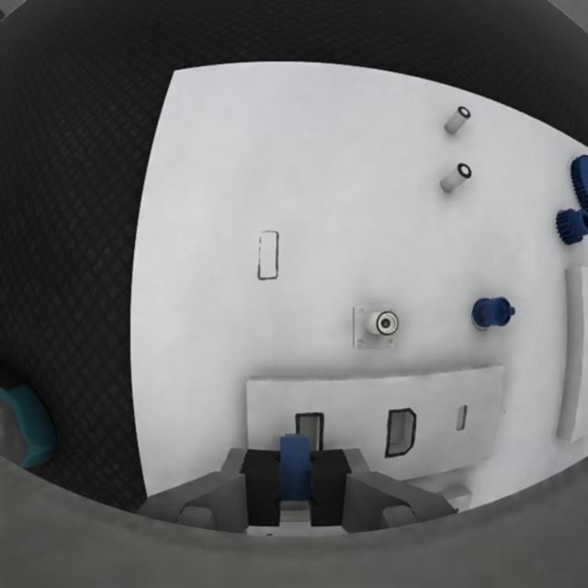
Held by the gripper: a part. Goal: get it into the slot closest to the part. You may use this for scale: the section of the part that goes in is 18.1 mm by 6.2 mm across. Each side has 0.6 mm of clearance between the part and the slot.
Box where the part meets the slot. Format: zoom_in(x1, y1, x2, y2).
zoom_in(220, 400, 360, 540)
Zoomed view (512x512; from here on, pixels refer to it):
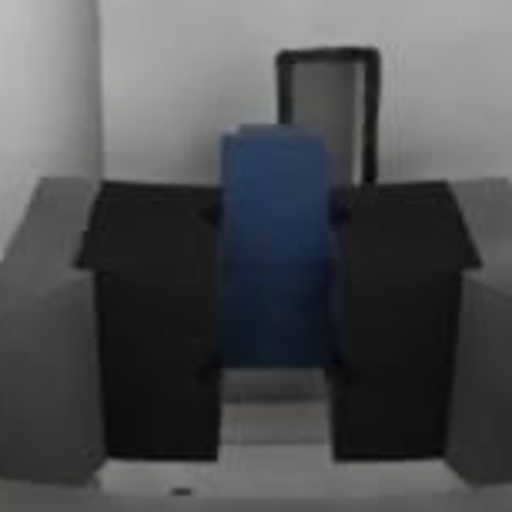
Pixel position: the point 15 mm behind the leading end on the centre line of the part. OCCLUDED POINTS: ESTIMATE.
(273, 266)
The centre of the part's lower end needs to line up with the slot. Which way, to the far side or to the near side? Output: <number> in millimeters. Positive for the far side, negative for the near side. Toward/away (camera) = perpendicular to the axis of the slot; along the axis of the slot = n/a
-2.4
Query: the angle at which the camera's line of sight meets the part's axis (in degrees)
19
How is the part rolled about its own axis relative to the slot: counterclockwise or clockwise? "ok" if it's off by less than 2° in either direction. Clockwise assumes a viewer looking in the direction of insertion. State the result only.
ok
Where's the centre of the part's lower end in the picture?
(270, 210)
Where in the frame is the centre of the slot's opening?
(327, 145)
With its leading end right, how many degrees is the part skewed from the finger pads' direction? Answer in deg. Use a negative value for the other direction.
-1
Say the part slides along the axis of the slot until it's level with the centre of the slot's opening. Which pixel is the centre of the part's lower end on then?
(267, 173)
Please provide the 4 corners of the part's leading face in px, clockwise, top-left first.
(238, 124), (303, 124), (301, 292), (238, 292)
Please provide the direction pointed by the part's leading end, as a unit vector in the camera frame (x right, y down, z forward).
[-0.02, 0.23, 0.97]
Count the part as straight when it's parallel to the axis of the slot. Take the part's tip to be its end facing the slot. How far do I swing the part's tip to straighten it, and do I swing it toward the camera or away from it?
9°, toward the camera
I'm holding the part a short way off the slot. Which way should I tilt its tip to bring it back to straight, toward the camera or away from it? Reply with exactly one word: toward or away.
toward
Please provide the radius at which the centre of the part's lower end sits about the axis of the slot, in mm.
7.0
